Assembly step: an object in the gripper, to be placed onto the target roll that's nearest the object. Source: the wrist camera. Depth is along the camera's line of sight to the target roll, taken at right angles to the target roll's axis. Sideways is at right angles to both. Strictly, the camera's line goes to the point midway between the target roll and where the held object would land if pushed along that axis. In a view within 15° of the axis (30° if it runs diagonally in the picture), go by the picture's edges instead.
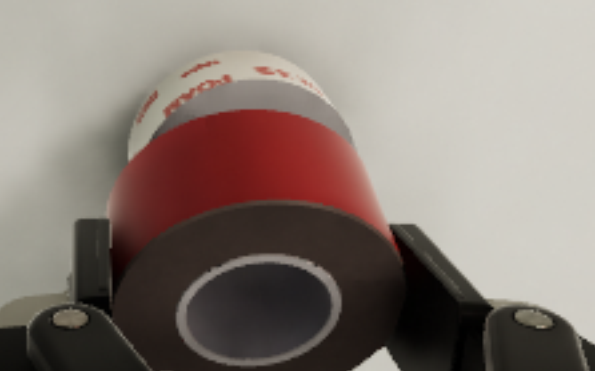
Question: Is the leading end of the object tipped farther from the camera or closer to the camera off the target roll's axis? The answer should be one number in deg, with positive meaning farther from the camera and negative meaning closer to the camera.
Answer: -10.0
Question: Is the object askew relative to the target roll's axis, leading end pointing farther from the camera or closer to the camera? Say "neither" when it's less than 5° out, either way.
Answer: closer
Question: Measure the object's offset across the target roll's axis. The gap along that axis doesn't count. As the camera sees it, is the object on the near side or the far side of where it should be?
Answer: the far side
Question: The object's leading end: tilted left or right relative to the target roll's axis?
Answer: right
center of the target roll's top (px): [247, 182]
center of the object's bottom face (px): [239, 215]
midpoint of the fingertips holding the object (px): [242, 258]
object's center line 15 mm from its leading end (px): [251, 270]
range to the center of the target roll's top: 18.6 cm
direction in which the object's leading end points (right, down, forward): [-0.04, -0.60, 0.80]
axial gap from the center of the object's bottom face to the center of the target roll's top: 6 mm
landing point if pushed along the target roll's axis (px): [233, 199]
